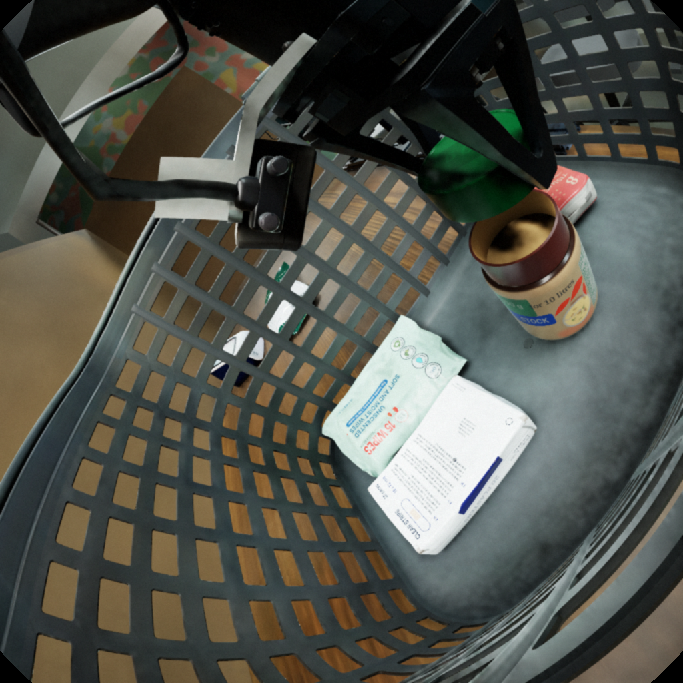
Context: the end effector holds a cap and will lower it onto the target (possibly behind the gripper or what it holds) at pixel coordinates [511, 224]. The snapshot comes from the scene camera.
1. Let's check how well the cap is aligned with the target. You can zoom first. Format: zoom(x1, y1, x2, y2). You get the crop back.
zoom(410, 100, 600, 290)
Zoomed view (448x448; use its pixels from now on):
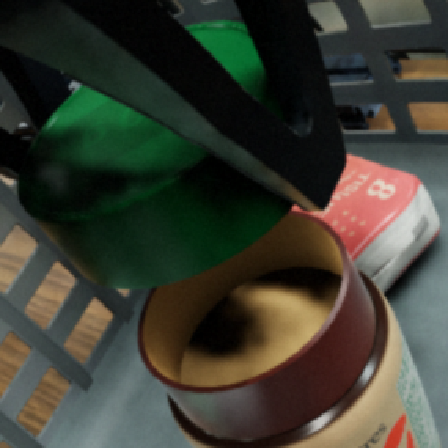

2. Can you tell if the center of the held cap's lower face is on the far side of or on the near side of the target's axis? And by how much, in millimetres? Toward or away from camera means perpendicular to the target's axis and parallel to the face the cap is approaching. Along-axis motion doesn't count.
far side, 5.8 mm

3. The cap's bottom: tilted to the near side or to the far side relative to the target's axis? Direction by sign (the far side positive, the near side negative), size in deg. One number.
0.8

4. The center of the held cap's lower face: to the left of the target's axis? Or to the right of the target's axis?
right

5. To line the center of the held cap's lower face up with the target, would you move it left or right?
left
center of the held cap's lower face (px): (187, 178)
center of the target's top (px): (237, 294)
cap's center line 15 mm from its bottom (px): (150, 129)
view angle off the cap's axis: 60.2°
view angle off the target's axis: 52.3°
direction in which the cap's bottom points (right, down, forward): [0.74, 0.44, 0.51]
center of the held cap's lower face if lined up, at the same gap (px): (173, 205)
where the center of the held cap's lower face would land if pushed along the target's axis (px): (250, 268)
